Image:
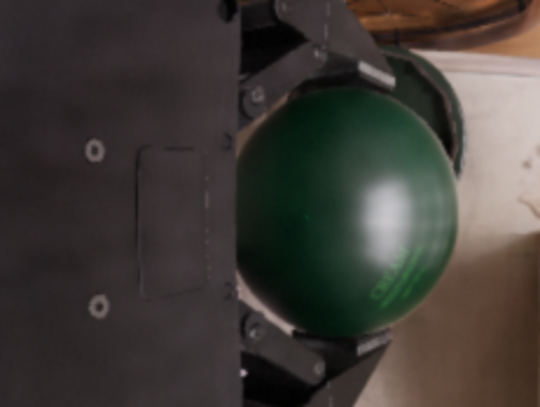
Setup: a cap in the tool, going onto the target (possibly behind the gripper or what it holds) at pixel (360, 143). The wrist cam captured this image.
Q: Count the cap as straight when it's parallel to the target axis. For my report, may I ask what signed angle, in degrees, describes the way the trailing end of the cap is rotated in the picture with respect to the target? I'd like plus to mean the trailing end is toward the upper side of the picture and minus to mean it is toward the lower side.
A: +3°

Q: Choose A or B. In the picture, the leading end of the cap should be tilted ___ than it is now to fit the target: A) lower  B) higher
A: B

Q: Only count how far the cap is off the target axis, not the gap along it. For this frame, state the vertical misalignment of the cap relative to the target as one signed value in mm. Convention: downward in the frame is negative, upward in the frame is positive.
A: -22.4 mm

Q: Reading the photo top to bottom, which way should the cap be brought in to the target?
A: Toward the top
